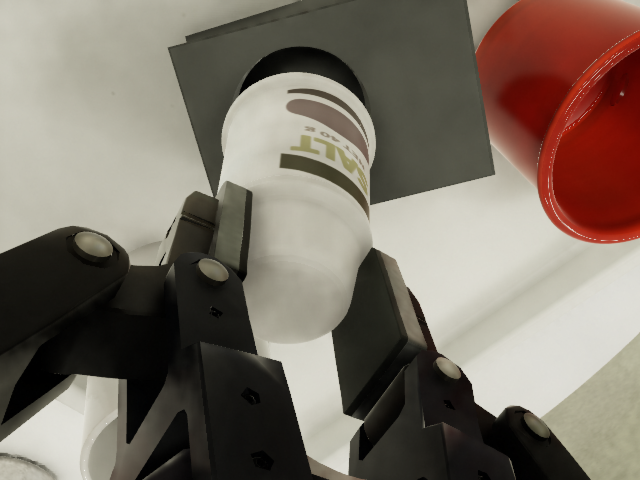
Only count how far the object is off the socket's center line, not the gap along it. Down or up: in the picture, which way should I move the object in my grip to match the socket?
up
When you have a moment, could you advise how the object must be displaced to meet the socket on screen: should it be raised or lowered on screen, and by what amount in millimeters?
Raised, 3.6 mm
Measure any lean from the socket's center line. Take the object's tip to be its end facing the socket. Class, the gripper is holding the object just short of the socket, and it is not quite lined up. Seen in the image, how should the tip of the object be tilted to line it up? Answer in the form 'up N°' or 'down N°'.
down 21.6°
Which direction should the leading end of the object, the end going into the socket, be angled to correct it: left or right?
left
